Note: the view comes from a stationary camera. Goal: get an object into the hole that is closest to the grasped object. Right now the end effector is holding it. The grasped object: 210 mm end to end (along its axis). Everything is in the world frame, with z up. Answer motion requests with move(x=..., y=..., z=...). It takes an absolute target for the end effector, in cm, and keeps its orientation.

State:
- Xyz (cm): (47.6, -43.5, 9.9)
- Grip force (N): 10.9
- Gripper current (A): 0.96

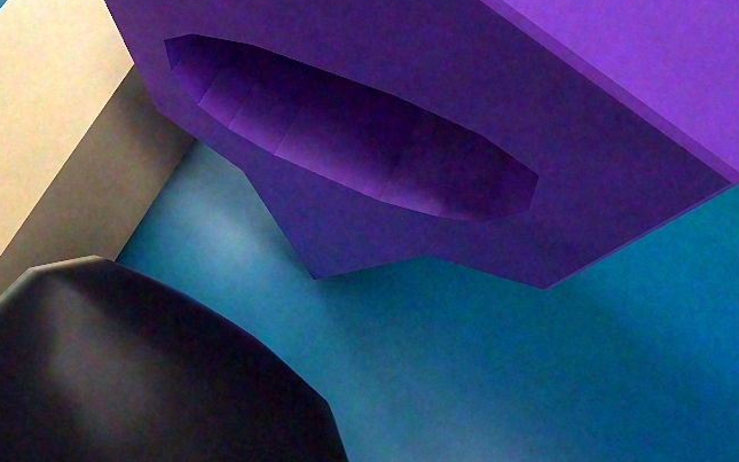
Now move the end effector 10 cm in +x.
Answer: move(x=57.6, y=-43.5, z=9.9)
